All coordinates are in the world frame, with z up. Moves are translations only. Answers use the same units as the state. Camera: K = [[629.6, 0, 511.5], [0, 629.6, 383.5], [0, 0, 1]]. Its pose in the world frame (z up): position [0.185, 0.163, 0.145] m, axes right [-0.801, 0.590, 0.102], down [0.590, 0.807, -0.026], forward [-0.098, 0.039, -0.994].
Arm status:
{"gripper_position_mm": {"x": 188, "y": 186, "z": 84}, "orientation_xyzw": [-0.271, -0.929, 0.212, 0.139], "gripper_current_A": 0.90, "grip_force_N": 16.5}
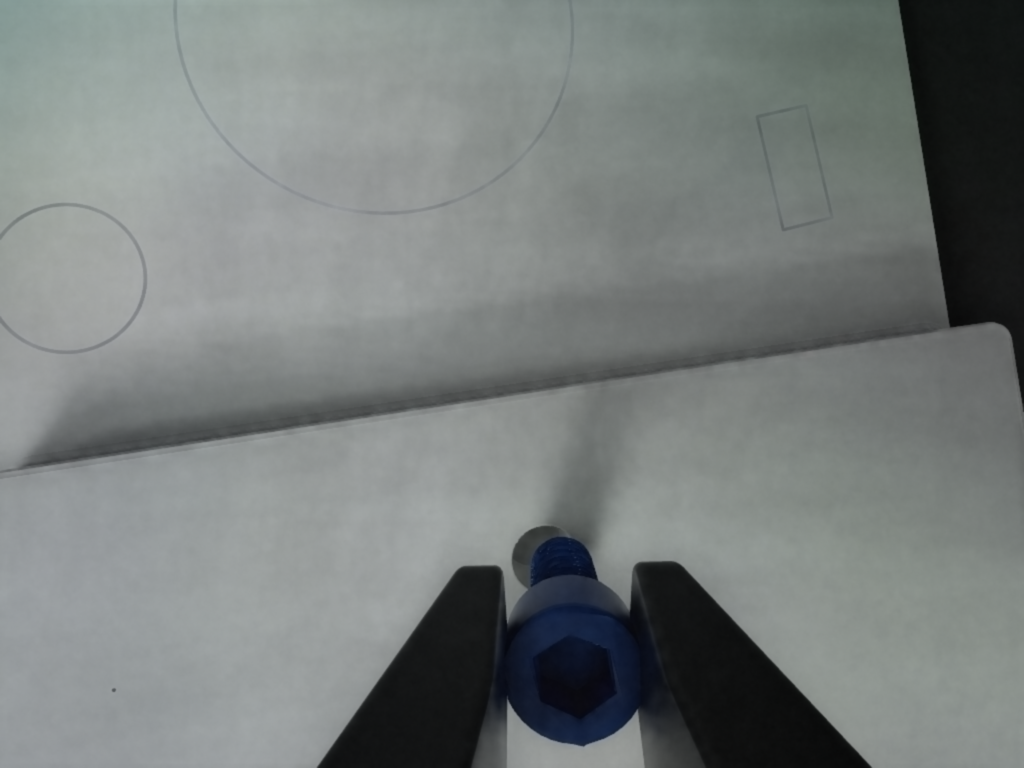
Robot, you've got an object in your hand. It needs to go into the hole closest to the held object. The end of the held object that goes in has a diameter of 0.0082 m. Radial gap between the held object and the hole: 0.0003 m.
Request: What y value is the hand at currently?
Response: 186

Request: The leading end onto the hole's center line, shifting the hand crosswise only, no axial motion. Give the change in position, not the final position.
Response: {"x": 1, "y": -1, "z": 0}
